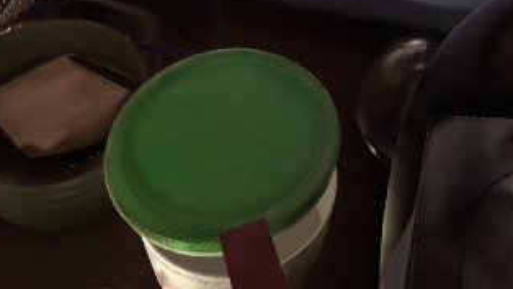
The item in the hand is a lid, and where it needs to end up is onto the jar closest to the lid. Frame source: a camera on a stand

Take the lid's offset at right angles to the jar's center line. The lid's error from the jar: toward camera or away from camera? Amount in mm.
Away from camera, 5.3 mm.
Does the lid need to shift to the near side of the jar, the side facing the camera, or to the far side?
near
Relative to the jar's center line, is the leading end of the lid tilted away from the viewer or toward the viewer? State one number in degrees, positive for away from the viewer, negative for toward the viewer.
-2
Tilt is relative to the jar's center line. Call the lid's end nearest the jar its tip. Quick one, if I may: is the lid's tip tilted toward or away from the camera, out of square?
Toward
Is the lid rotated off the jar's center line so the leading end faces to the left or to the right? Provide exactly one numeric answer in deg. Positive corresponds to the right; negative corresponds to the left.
6
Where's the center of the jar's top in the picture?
[237, 177]
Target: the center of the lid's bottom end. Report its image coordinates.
[227, 147]
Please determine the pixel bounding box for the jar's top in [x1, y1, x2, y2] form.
[131, 94, 337, 279]
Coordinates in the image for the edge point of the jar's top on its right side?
[337, 167]
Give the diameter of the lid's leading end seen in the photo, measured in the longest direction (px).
234 px
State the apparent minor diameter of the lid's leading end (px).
190 px
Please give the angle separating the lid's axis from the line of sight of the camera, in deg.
33 deg
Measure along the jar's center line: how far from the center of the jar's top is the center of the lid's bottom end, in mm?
24.6 mm
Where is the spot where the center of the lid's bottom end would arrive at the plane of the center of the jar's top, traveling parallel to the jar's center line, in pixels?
[228, 170]
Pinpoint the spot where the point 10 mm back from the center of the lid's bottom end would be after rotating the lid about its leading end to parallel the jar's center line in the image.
[227, 137]
